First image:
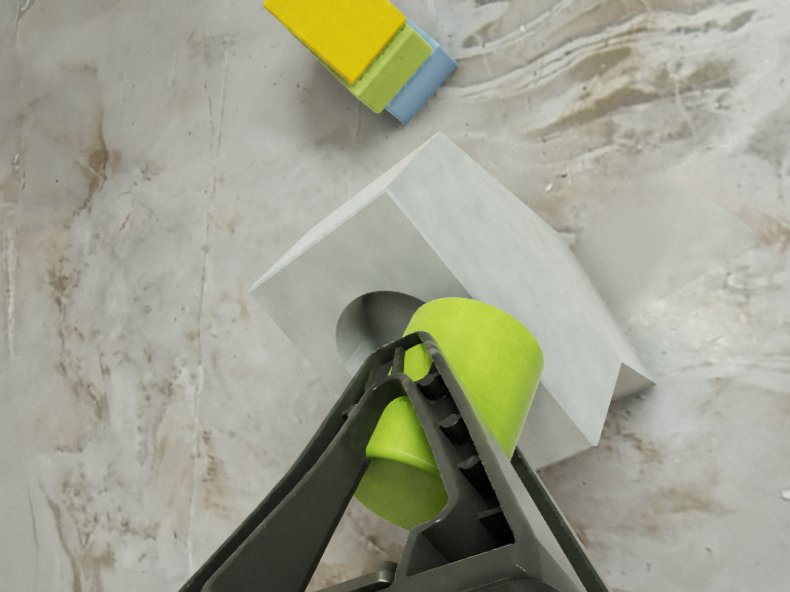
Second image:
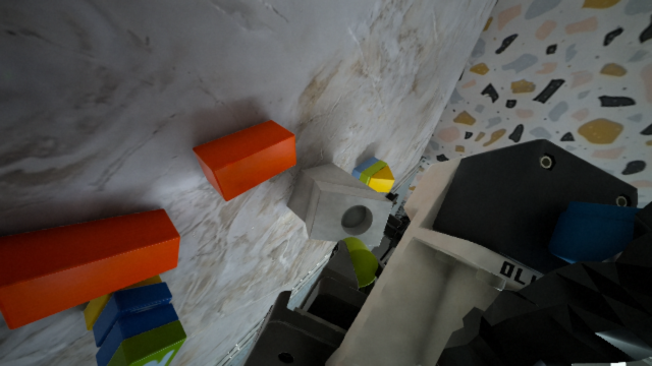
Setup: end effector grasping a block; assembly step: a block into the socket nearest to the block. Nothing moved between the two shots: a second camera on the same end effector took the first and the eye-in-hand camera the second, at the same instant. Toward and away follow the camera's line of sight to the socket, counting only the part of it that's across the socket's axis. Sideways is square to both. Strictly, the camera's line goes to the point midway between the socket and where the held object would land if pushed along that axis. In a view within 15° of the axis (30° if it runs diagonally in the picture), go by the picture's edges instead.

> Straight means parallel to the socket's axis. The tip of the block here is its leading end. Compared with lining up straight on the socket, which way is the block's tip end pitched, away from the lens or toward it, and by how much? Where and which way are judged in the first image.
Toward the lens, 18°
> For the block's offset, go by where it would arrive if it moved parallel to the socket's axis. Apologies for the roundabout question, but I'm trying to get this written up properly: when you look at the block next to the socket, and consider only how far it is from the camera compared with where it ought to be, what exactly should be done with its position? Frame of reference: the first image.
Move it farther from the camera
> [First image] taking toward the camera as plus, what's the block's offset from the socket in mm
+23.2 mm
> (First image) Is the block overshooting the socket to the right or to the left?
right
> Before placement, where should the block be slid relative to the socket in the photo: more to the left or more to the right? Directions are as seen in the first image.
It should be slid more to the left.
